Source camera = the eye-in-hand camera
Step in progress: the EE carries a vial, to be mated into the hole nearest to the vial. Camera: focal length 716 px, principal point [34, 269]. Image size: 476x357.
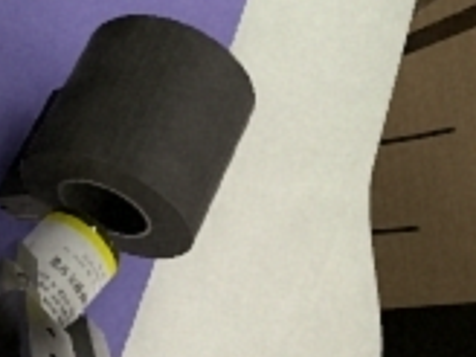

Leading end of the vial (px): [86, 237]
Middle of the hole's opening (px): [103, 209]
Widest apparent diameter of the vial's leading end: 87 px
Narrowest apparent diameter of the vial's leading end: 41 px
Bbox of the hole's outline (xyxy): [61, 181, 146, 235]
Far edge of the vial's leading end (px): [76, 255]
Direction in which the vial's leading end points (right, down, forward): [0.62, -0.67, 0.40]
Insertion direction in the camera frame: [0.44, -0.85, 0.29]
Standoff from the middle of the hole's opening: 8 mm
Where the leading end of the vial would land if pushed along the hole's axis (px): [99, 213]

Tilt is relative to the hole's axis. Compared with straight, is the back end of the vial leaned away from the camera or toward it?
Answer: Toward the camera

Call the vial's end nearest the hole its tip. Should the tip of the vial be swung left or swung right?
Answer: It should be swung left.
